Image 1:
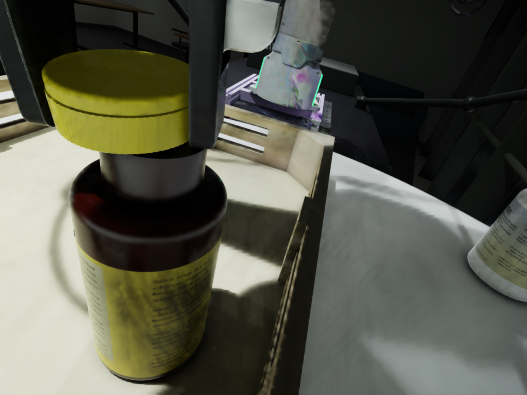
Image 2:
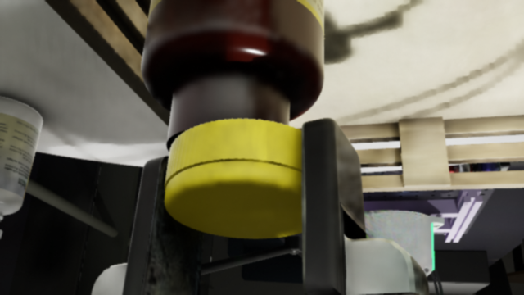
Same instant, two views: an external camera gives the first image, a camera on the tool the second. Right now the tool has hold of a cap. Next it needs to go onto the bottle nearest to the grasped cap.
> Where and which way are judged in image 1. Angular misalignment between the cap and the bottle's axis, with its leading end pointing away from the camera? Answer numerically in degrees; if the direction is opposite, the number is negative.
4.6

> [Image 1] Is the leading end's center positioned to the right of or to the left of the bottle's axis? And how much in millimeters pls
6 mm left

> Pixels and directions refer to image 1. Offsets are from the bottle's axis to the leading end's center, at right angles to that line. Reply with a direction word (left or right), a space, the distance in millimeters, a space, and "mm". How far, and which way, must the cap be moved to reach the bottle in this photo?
right 6 mm

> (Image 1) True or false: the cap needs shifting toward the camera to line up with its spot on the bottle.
True

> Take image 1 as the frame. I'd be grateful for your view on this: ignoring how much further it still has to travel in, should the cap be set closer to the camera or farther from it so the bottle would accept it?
closer

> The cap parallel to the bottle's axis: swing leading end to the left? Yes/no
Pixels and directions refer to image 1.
Yes

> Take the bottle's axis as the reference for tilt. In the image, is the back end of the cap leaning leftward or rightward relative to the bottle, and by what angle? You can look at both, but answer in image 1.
Leftward, 5.2°
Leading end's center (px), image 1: (134, 119)
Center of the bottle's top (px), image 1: (156, 134)
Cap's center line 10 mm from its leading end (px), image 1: (130, 85)
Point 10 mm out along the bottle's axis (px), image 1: (156, 102)
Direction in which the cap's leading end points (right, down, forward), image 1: [-0.15, 0.76, 0.63]
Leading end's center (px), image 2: (249, 160)
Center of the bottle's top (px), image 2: (227, 152)
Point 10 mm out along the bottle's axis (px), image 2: (225, 188)
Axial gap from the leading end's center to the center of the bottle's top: 3 mm
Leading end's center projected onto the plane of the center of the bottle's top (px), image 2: (249, 148)
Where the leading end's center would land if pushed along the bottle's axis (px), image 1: (134, 129)

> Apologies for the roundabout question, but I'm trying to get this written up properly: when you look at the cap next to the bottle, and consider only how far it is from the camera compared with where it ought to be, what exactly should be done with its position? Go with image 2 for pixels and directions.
Move it farther from the camera

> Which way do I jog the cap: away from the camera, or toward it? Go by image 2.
away
